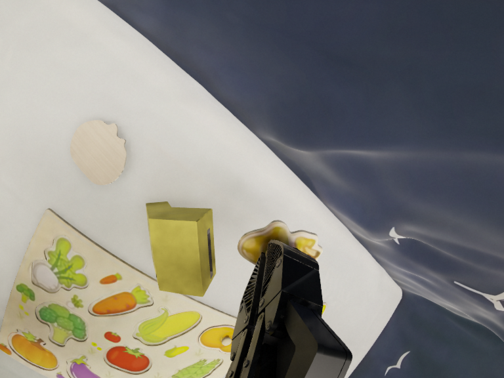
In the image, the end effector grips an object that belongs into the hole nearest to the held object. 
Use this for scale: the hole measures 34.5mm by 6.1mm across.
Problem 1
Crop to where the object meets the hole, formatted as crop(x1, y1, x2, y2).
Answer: crop(180, 160, 360, 340)
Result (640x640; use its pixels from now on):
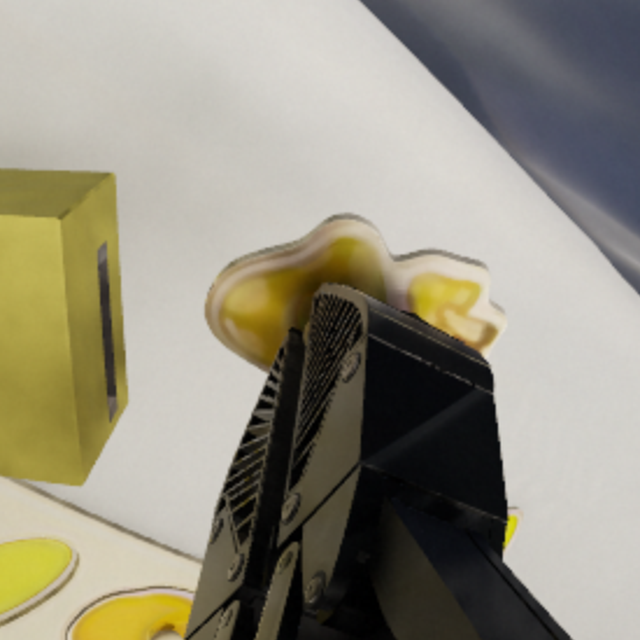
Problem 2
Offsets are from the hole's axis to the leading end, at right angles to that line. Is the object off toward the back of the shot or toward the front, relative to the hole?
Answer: Toward the back
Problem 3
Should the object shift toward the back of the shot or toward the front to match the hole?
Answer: Toward the front
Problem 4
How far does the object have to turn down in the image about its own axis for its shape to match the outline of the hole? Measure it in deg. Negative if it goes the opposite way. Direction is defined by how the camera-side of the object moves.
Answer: -12.4
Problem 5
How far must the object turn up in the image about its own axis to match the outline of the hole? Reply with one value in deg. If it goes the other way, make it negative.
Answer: 12.4
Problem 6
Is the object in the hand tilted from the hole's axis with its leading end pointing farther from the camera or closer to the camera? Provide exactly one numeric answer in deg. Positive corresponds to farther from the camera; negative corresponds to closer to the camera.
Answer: 2.4
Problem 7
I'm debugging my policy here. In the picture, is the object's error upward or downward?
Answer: Upward
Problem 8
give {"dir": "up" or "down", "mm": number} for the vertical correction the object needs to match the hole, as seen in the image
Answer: {"dir": "down", "mm": 6.8}
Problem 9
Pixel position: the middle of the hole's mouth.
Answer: (107, 334)
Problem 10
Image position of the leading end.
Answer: (205, 309)
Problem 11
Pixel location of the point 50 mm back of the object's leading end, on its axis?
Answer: (427, 317)
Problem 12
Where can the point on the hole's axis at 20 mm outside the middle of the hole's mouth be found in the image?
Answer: (196, 339)
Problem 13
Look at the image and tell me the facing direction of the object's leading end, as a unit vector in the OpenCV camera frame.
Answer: [-0.99, 0.00, 0.16]
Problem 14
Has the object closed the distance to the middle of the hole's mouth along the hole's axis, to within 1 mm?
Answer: No
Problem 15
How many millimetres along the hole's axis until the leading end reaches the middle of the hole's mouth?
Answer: 20.1 mm
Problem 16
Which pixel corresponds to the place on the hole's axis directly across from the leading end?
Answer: (197, 340)
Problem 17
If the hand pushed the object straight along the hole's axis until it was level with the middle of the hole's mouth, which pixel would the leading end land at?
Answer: (119, 305)
